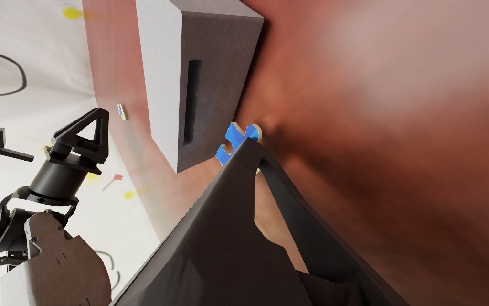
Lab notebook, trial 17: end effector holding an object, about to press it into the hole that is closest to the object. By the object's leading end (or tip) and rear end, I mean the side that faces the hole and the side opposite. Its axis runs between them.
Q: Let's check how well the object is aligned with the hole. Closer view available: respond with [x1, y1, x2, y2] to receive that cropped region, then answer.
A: [100, 30, 300, 230]
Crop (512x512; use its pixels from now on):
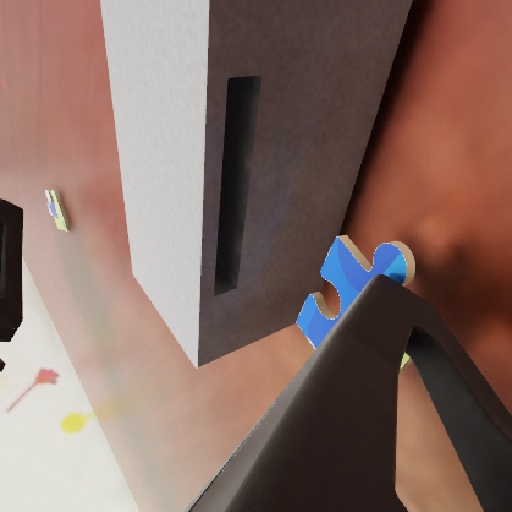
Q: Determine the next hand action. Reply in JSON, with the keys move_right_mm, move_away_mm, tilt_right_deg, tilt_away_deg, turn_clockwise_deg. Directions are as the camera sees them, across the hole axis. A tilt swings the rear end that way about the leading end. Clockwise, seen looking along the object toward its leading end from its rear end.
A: {"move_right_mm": -3.5, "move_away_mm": -21.1, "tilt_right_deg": 3, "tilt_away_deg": 0, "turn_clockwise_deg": -7}
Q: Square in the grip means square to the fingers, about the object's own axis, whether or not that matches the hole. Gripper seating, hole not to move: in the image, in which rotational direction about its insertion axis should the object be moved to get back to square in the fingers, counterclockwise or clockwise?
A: Clockwise
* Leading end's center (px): (318, 281)
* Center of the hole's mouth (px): (233, 206)
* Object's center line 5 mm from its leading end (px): (330, 297)
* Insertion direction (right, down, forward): [-0.62, -0.70, 0.35]
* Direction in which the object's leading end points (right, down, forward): [-0.58, -0.74, 0.35]
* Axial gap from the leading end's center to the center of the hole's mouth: 14.2 mm
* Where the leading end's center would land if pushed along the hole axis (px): (284, 241)
